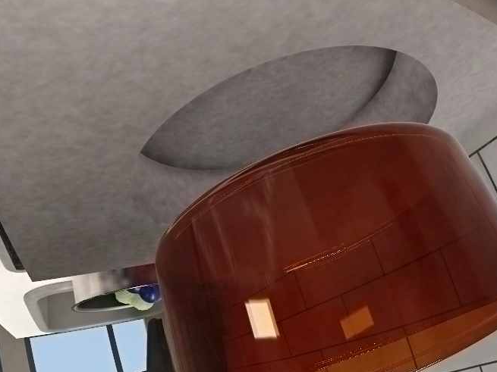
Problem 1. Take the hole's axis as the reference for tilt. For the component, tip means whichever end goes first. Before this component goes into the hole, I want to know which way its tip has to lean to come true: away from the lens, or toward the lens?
Toward the lens
